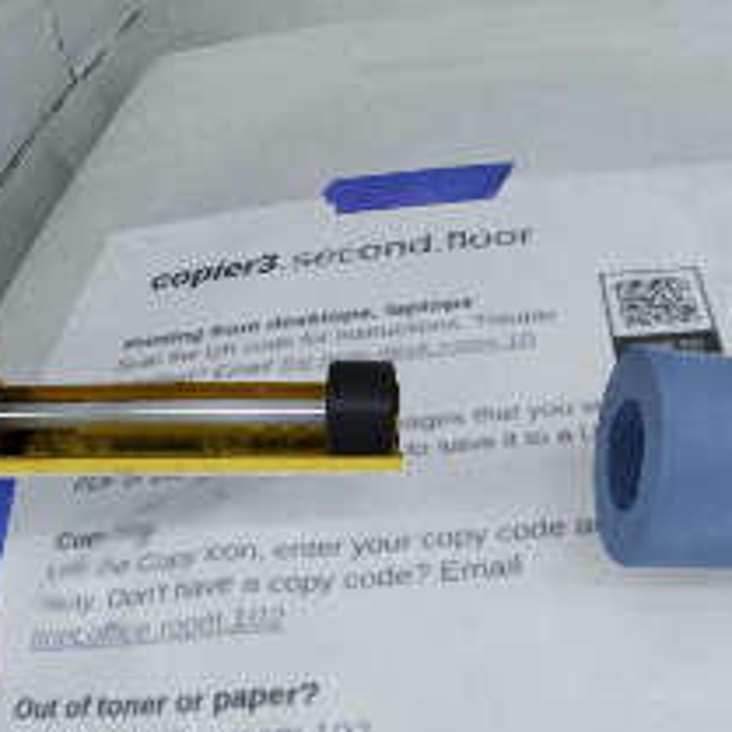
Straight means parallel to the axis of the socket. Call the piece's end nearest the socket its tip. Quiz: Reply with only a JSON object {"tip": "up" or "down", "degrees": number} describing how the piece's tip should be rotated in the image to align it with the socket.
{"tip": "down", "degrees": 3}

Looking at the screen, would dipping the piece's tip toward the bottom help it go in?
Yes

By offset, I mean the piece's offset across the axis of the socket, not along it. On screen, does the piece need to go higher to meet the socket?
No

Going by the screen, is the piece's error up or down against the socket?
The error is up on the screen.
